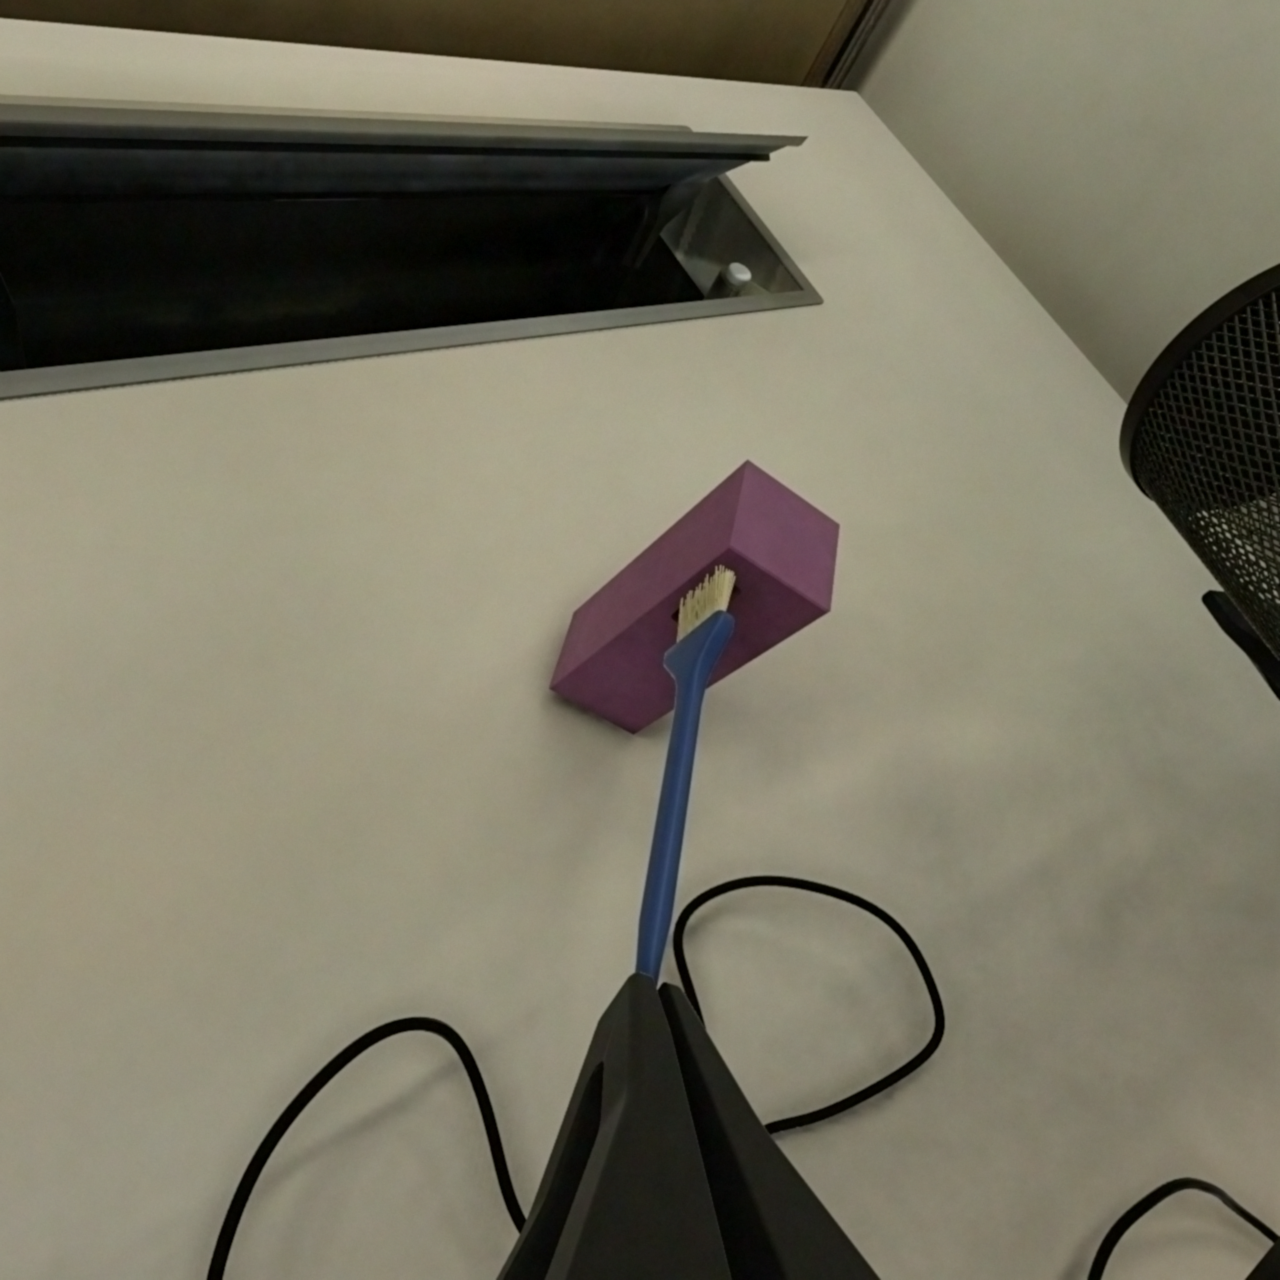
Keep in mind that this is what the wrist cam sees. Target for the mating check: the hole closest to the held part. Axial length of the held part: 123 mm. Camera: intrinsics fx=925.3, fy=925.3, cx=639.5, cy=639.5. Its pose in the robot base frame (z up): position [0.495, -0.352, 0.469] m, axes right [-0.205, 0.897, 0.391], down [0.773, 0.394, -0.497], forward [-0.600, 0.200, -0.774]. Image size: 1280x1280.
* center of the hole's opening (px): [705, 604]
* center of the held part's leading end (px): [706, 587]
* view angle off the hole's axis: 50 degrees
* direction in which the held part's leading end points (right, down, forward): [0.16, -0.71, 0.69]
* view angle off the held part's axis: 43 degrees
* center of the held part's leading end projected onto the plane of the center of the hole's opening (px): [711, 565]
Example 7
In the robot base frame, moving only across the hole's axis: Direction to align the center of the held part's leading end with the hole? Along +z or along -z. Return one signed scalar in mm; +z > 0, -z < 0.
-14.4
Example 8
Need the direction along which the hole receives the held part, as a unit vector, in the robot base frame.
[-1.00, 0.00, 0.00]
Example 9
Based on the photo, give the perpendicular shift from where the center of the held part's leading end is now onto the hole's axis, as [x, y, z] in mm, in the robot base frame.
[0.0, 5.6, -14.4]
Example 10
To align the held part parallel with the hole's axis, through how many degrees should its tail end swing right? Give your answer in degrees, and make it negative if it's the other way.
-2
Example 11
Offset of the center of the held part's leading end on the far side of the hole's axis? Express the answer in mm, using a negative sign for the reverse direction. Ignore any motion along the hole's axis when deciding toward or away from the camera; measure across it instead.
-15.5
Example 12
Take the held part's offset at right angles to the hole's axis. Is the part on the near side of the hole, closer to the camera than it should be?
Yes
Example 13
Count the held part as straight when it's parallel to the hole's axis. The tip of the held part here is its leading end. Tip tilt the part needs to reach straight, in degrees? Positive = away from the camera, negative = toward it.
-7°
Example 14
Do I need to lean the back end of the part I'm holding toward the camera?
No.
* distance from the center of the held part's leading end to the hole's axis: 15.5 mm
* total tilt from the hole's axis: 7 degrees
